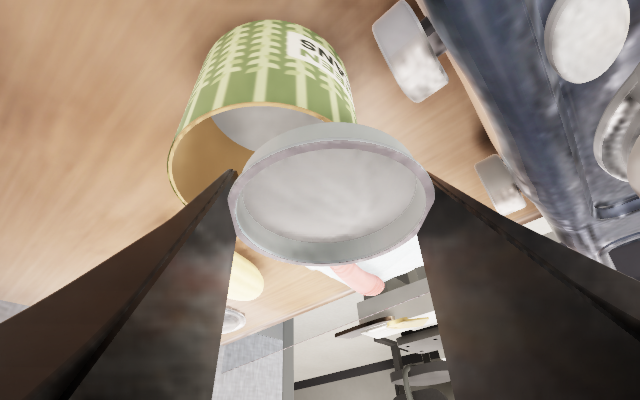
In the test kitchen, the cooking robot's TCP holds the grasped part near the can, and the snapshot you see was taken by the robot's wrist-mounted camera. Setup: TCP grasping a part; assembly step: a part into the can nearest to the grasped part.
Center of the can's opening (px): (270, 186)
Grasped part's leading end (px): (329, 193)
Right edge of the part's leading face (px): (414, 192)
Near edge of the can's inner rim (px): (260, 105)
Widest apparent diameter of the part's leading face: 179 px
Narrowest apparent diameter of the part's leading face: 118 px
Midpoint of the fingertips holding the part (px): (324, 177)
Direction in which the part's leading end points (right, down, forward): [-0.05, -0.78, 0.63]
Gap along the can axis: 1 mm
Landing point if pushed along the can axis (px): (328, 190)
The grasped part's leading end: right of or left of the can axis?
Right
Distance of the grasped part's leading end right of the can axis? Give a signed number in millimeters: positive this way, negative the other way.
19
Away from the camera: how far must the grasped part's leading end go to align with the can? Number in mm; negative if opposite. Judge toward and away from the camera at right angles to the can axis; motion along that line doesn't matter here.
-3
